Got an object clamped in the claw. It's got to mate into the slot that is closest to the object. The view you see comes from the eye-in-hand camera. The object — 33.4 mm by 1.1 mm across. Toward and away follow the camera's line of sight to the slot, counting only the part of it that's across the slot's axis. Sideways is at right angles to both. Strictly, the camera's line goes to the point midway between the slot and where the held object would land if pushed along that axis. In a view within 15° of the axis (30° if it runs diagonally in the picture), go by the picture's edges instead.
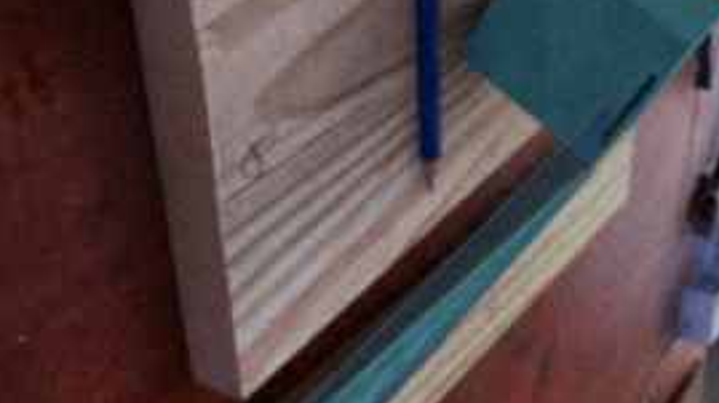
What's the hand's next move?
Turn the object 17.1 deg clockwise, as seen from its back end. Move the object 0.20 cm towards the camera. Then guide it straight in.
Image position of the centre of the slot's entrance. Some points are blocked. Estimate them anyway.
[625, 112]
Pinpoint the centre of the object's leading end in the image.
[604, 131]
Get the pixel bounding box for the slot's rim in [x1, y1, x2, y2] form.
[595, 73, 657, 148]
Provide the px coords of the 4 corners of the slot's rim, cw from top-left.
[652, 73], [657, 77], [599, 148], [595, 145]
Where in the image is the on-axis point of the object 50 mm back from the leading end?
[538, 202]
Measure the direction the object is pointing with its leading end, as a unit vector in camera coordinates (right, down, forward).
[0.50, -0.43, 0.75]
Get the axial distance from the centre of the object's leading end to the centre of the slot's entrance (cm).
1.38 cm
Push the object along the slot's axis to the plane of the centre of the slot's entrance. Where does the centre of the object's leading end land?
[620, 115]
